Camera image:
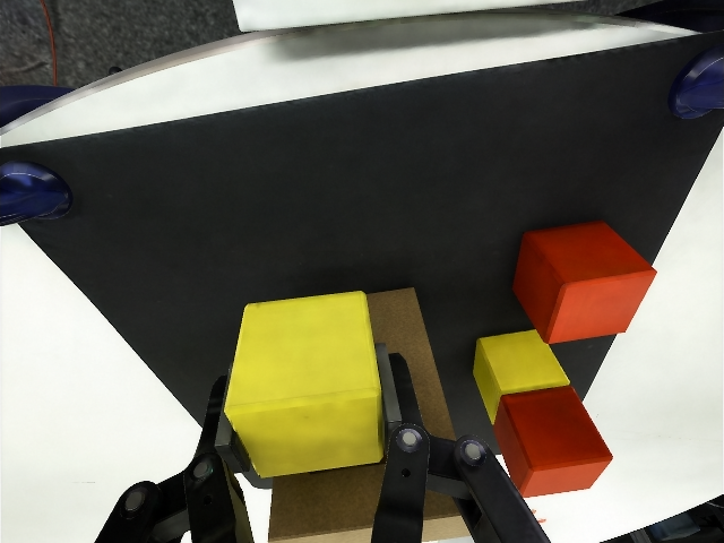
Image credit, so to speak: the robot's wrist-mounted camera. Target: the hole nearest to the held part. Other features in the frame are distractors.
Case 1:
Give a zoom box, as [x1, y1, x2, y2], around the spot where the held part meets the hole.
[200, 203, 540, 543]
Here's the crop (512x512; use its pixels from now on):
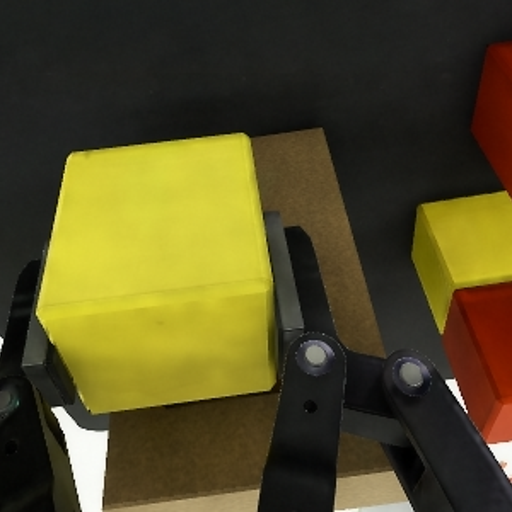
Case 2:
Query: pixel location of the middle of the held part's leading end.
(181, 317)
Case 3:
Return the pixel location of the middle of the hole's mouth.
(226, 317)
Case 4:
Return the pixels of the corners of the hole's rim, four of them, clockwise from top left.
(151, 260), (293, 240), (319, 387), (145, 411)
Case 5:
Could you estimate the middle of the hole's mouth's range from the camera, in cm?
20.2 cm
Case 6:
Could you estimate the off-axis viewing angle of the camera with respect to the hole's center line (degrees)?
29°
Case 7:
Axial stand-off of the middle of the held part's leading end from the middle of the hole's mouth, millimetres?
23.2 mm
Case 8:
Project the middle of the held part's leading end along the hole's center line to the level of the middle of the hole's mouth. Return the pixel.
(194, 353)
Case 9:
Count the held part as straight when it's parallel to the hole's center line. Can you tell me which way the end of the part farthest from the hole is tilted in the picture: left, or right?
Right
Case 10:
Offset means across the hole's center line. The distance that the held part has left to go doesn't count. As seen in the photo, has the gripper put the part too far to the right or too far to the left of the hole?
It has put it too far to the left.
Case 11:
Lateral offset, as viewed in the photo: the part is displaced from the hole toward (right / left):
Left
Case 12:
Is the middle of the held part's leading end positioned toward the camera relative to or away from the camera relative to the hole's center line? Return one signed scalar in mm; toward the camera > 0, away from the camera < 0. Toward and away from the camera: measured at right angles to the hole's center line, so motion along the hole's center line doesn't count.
7.5
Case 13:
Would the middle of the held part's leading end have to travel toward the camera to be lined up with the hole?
no
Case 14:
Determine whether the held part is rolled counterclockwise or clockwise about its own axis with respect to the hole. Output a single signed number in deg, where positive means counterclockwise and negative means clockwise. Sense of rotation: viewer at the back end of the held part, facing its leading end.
1
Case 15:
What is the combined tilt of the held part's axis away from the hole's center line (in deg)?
4°
